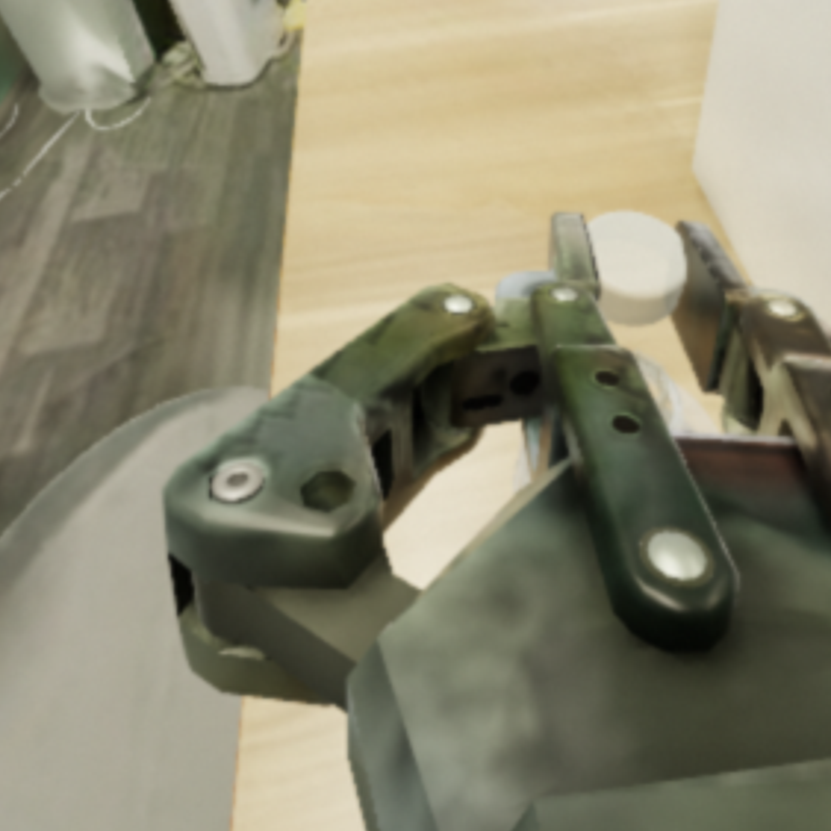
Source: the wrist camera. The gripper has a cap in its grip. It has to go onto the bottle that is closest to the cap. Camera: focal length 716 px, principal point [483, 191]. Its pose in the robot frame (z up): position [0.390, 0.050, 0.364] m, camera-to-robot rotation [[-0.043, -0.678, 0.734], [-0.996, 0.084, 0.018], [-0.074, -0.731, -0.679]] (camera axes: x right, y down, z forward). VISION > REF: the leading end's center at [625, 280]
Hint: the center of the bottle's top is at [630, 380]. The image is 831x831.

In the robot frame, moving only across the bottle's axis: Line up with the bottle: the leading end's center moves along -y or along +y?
-y
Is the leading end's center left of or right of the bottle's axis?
Left
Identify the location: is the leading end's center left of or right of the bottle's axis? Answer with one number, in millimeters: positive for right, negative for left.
-3.8
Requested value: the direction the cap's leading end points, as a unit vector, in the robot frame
[0.03, 0.11, -0.99]
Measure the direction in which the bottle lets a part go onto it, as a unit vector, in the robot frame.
[0.00, 0.00, -1.00]
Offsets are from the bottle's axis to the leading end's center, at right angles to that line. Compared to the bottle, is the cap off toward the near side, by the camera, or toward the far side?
Toward the far side, 3.2 mm.
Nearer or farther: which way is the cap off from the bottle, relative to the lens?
Farther
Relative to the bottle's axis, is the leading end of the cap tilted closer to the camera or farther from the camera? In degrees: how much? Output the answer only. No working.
0 degrees
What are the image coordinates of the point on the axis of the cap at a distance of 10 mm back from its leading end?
[633, 252]
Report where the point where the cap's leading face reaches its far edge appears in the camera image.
[630, 241]
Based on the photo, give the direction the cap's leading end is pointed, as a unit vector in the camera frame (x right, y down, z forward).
[-0.04, 0.71, 0.70]
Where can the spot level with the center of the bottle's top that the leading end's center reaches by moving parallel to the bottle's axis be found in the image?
[617, 367]
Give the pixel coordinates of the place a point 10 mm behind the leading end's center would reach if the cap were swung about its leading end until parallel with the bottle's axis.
[628, 251]
